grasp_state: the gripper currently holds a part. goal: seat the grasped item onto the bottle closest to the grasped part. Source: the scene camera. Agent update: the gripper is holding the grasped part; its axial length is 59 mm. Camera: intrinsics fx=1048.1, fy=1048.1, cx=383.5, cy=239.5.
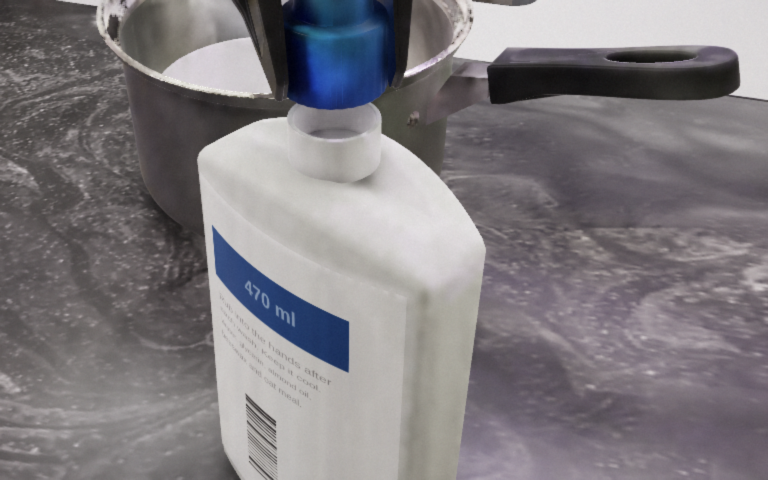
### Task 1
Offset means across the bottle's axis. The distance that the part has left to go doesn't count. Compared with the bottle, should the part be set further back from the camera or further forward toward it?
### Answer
Further forward
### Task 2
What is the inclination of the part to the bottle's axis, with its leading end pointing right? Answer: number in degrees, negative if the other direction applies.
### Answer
0
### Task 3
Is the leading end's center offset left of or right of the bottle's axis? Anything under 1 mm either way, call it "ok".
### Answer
ok
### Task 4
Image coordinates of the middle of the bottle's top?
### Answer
[334, 116]
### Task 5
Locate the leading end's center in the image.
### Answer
[333, 84]
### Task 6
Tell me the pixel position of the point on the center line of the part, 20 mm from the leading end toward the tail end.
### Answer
[332, 17]
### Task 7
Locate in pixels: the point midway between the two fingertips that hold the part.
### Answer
[344, 84]
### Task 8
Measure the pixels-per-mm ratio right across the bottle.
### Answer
3.6
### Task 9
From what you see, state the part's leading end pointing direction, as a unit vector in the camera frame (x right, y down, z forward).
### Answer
[-0.02, 0.80, 0.60]
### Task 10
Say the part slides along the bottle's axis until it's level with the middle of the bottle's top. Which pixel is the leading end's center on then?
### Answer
[333, 107]
